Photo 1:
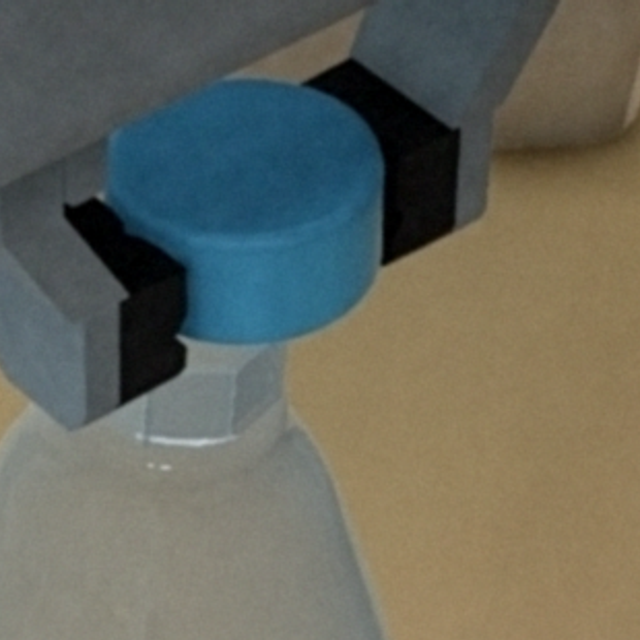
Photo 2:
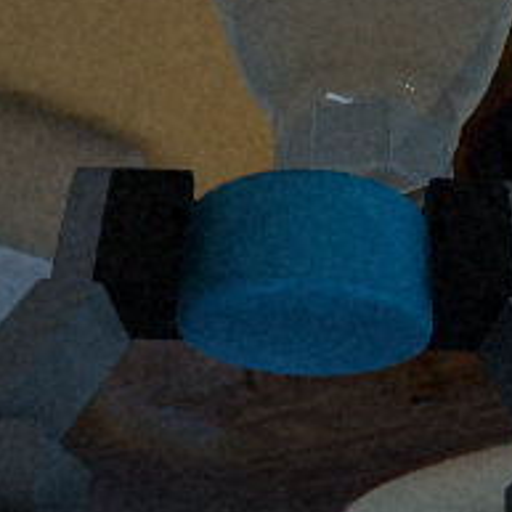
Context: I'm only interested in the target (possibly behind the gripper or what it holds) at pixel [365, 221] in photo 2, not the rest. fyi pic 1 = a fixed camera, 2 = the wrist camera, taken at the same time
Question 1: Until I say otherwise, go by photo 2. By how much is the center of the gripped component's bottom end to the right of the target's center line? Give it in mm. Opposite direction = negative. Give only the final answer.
-7
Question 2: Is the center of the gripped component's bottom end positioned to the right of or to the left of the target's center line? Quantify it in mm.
Left, 7 mm
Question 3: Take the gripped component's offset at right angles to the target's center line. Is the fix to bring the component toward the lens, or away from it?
Away from the lens, 2 mm.
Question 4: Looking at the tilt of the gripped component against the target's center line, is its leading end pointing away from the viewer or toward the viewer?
Toward
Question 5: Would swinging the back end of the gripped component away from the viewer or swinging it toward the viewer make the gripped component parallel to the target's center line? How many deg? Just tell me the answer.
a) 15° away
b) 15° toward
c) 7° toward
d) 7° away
c
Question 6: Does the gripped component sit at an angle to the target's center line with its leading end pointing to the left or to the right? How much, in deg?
0°
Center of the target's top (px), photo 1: (178, 300)
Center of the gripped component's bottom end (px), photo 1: (243, 263)
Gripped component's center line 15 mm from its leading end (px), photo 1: (242, 154)
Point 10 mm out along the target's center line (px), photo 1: (184, 234)
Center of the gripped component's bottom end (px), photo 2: (308, 229)
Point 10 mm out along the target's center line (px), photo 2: (364, 286)
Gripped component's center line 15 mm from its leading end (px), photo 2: (303, 340)
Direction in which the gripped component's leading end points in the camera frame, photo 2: [0.05, -0.89, 0.46]
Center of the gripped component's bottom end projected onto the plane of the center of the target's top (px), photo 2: (309, 209)
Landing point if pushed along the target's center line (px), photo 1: (241, 284)
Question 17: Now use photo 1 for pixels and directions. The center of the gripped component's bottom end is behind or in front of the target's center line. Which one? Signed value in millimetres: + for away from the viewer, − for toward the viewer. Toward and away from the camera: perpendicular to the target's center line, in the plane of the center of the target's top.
4
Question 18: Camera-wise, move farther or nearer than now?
Nearer
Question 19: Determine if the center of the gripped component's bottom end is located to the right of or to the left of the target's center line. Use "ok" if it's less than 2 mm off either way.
Right
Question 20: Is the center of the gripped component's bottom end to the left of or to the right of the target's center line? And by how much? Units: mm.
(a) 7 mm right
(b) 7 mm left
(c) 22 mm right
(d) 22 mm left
a
